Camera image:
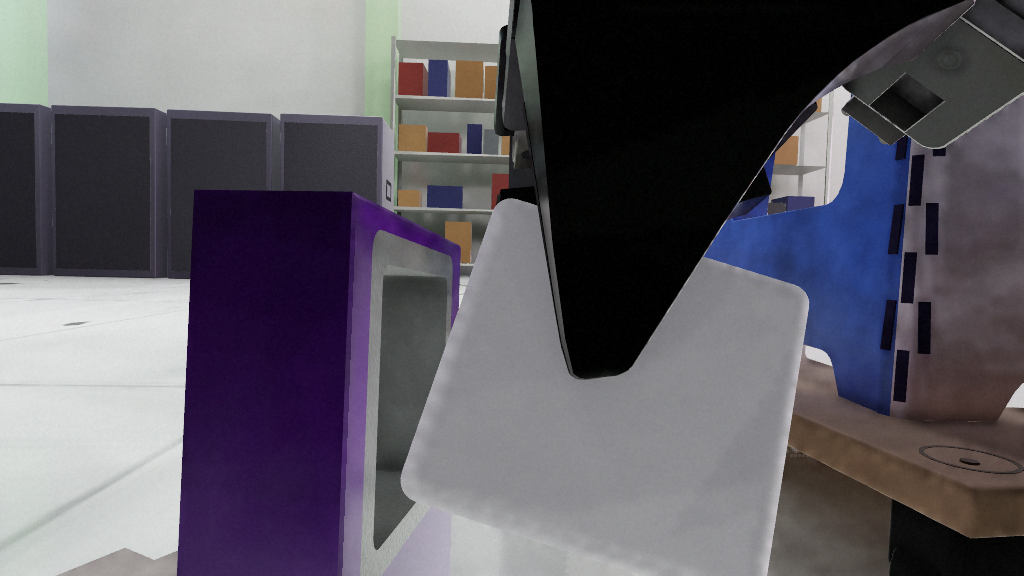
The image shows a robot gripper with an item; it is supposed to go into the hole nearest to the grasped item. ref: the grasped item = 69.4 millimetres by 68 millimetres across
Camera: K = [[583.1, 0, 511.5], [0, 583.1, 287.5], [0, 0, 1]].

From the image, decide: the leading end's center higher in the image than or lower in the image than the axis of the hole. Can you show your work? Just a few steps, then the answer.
Leading end at (454, 357), hole at (417, 388)
Gap along the axis ≈ 15.2 mm
Pushed straight in, it lands at (398, 355)
Its miss has a component of 31.5 px up in the image
Scale that way ≈ 3.58 px/mm
Offset = 31.5 / 3.58 = 8.8 mm
=> higher
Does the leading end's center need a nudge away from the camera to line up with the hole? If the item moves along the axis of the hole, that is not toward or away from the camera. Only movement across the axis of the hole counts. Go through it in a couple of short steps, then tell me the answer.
Leading end at (454, 357), hole at (417, 388)
Gap along the axis ≈ 15.2 mm
Pushed straight in, it lands at (398, 355)
Its miss has a component of 21.7 px toward the camera
Scale that way ≈ 0.98 px/mm
Offset = 21.7 / 0.98 = 22.1 mm
=> yes
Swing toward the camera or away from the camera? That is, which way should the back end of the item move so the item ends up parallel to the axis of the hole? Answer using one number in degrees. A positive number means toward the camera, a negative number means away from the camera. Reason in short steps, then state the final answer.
If it were straight, the item would be seen about 78° from end-on
It's seen about 85° from end-on
Its back end leans 85 - 78 = 7° away from the camera, so its leading end points toward the camera
=> 7
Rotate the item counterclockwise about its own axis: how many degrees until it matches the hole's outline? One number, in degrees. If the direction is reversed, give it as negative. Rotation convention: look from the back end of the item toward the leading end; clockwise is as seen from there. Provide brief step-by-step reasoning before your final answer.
Across its leading end, its midline runs from (411, 483) to (492, 246)
Matched to the hole, that would run from (417, 477) to (492, 238)
So it's rolled about 17° clockwise
=> 17
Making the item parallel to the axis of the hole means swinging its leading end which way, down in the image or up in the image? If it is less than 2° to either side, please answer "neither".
down
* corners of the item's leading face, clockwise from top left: (497, 193), (489, 282), (423, 480), (393, 489)
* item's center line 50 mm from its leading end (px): (637, 416)
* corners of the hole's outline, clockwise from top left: (383, 263), (447, 277), (441, 471), (372, 556)
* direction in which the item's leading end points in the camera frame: [-0.95, -0.30, 0.03]
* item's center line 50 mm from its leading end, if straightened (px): (648, 366)
